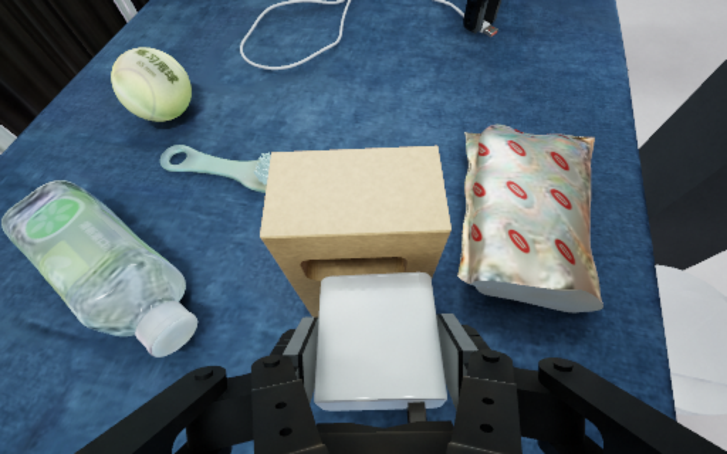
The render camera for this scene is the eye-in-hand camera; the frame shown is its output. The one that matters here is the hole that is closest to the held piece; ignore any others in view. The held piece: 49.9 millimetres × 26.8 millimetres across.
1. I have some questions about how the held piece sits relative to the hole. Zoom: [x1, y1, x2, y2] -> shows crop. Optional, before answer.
[230, 174, 510, 454]
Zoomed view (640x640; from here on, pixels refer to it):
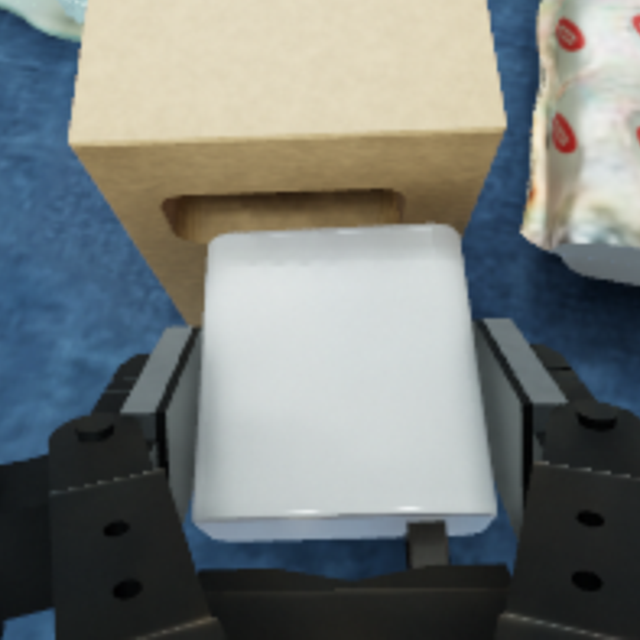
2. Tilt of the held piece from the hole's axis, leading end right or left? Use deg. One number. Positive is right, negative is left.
0
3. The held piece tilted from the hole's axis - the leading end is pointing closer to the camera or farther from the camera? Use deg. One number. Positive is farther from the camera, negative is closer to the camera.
6
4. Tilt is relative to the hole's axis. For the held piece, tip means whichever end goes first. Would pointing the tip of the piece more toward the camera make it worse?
No
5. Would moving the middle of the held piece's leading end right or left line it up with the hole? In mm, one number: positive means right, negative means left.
-10.2
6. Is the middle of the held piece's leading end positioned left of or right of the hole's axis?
Right
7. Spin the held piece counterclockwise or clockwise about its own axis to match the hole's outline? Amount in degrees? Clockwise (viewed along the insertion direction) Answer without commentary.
Clockwise, 2°
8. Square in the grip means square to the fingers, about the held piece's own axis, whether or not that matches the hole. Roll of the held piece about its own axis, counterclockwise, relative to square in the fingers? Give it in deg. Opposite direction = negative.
2
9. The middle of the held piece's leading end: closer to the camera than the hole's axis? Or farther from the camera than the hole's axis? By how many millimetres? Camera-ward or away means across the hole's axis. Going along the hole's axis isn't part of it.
Closer, 2.0 mm
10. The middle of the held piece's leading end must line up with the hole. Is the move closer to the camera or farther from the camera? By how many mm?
Farther, 2.0 mm
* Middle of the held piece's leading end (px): (334, 255)
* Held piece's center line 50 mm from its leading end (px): (344, 524)
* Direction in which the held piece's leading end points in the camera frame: [-0.02, -0.82, 0.57]
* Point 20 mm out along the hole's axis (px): (285, 309)
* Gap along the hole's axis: 9.3 mm
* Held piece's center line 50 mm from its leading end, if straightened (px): (345, 526)
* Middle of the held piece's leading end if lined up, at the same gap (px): (285, 259)
